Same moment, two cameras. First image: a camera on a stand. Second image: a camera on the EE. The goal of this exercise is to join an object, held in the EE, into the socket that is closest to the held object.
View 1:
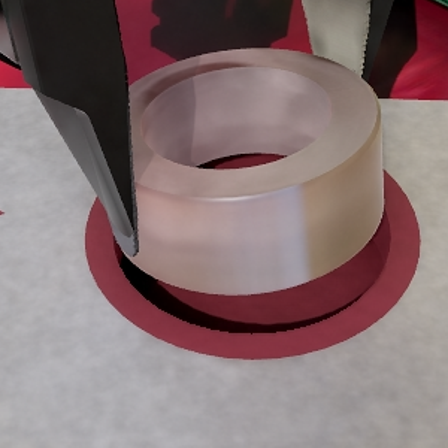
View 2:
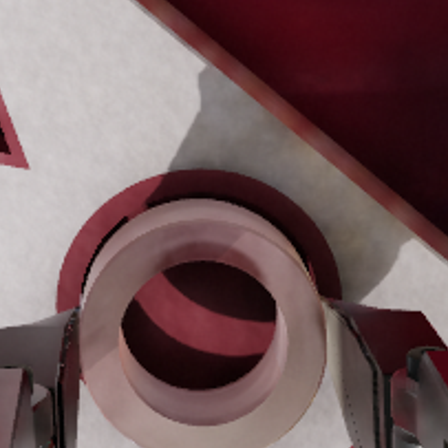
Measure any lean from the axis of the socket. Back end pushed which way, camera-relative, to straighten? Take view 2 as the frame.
Away from the camera.
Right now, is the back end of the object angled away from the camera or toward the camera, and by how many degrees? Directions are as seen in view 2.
Toward the camera, 7.4 degrees
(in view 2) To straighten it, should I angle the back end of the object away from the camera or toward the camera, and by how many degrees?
Away from the camera, 7.4 degrees
